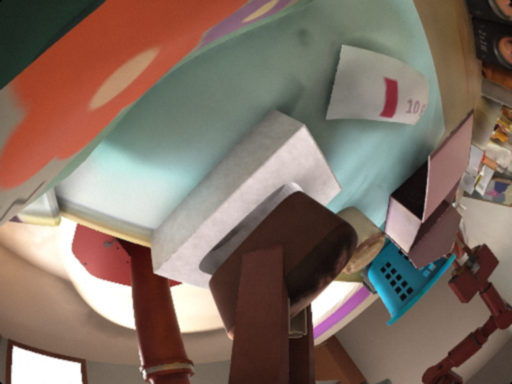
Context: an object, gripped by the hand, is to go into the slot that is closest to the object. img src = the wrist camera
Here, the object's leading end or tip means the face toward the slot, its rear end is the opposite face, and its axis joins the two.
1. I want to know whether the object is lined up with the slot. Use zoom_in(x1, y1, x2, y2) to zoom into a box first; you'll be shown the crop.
zoom_in(130, 170, 340, 380)
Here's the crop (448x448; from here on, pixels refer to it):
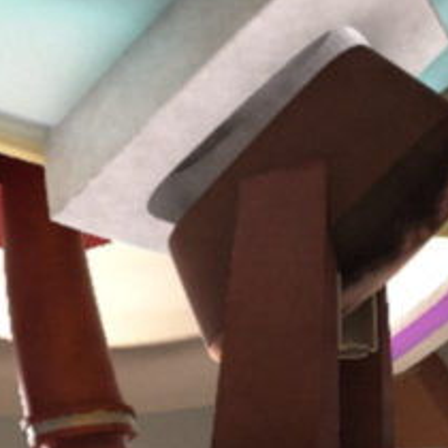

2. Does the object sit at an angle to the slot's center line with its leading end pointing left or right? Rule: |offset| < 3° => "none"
Left

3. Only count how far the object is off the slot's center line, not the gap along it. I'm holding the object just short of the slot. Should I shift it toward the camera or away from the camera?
I should shift it toward the camera.

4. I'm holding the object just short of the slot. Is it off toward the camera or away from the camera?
It's off away from the camera.

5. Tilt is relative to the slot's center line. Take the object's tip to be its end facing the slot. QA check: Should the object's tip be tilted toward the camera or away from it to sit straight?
The tip should be tilted 9° toward the camera.

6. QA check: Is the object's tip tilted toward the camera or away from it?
The tip is tilted 9° away from the camera.
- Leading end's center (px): [281, 167]
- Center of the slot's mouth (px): [259, 138]
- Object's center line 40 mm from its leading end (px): [360, 271]
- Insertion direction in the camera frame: [-0.40, -0.53, 0.74]
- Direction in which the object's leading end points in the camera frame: [-0.41, -0.38, 0.83]
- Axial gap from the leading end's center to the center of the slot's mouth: 11.2 mm
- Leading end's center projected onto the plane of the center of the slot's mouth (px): [264, 139]
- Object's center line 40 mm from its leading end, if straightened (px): [356, 287]
